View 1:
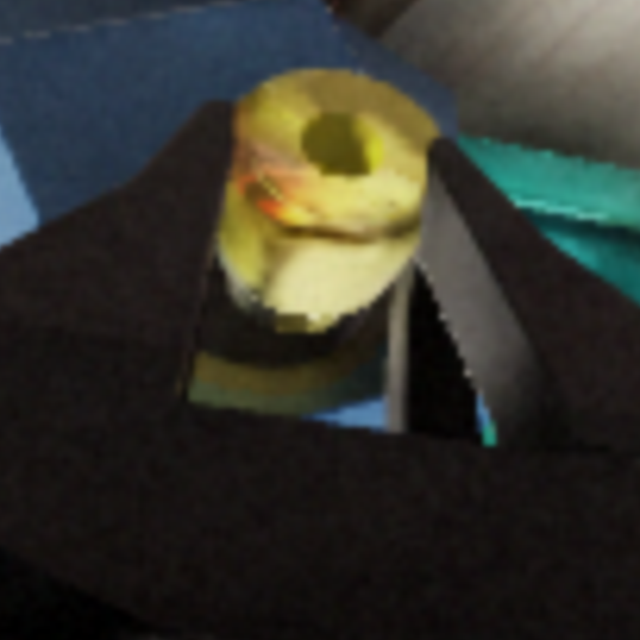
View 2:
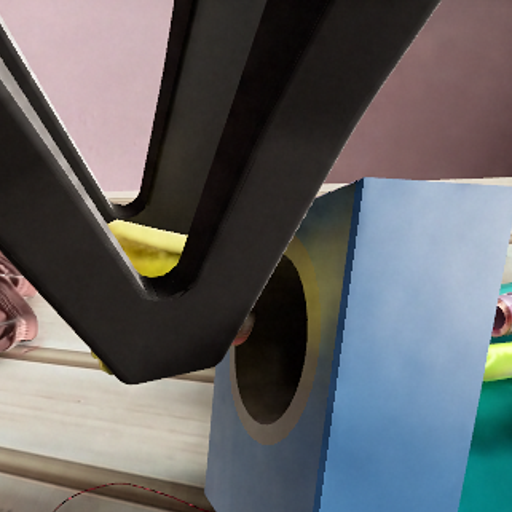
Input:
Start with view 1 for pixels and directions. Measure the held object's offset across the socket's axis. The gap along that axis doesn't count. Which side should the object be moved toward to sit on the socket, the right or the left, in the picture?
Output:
left
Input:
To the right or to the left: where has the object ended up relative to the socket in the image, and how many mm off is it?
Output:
To the right, 4.4 mm
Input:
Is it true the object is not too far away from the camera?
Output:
Yes
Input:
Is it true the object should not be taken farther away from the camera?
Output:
No
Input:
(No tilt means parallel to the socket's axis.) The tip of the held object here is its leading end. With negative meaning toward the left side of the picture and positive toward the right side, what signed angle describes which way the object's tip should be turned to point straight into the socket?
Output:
-2°
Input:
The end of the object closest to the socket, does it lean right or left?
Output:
It leans right.
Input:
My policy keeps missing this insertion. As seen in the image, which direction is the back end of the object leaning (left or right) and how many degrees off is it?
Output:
Left, 2 degrees
